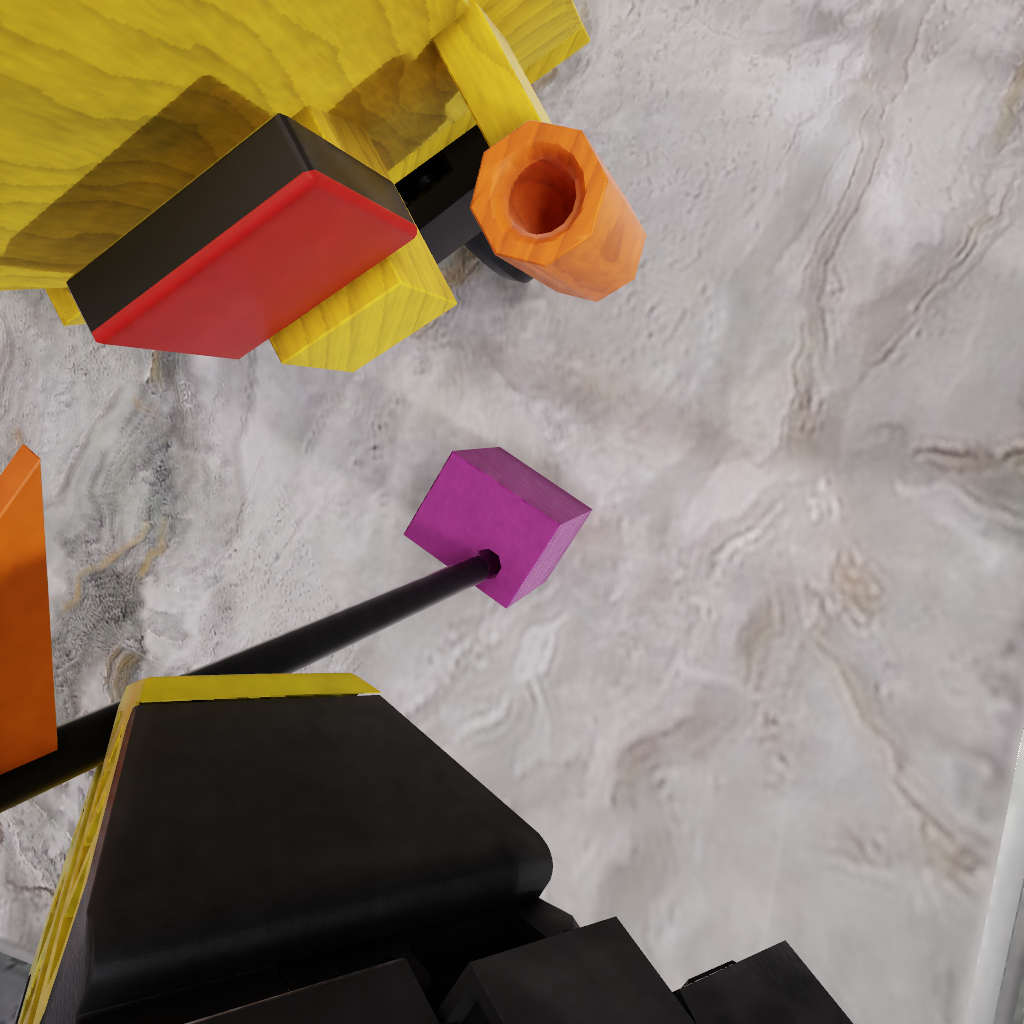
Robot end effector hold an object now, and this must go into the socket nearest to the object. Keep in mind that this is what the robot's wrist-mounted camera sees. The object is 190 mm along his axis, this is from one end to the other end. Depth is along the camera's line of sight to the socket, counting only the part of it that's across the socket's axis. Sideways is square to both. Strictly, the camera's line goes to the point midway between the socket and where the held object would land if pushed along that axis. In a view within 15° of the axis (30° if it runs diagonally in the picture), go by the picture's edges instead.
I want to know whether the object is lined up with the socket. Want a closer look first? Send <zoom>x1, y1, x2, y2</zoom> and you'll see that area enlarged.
<zoom>410, 530, 510, 630</zoom>
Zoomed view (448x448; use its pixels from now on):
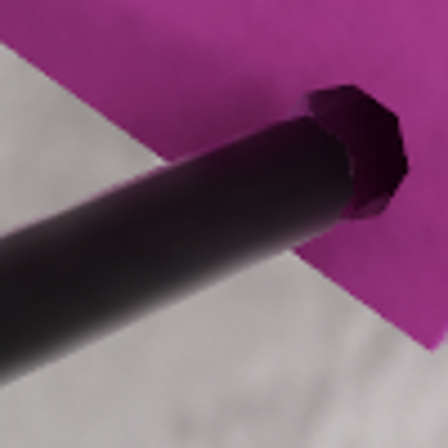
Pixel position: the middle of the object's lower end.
[311, 170]
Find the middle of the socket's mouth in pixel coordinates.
[341, 154]
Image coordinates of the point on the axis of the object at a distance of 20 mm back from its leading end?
[172, 232]
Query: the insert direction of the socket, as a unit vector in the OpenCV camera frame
[0.30, -0.10, 0.95]
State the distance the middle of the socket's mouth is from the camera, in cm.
26.2 cm
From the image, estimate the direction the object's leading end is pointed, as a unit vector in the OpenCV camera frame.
[0.41, -0.14, 0.90]
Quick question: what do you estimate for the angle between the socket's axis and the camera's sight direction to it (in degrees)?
21
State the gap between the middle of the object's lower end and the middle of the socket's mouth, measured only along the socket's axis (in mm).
1.8
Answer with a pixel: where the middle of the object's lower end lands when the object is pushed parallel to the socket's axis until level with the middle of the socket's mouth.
[319, 166]
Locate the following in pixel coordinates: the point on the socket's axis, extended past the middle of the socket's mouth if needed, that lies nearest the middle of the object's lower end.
[332, 158]
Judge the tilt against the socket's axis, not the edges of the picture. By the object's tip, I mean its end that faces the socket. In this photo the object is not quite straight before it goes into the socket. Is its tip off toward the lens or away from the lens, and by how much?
Toward the lens, 8°
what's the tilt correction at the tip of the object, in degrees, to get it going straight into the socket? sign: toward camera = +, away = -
-8°
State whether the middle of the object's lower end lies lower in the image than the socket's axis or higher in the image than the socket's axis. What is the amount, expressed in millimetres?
0.1 mm lower
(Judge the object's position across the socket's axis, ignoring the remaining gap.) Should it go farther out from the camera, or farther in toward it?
Farther in toward the camera, 1.8 mm.
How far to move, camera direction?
1.8 mm toward the camera.
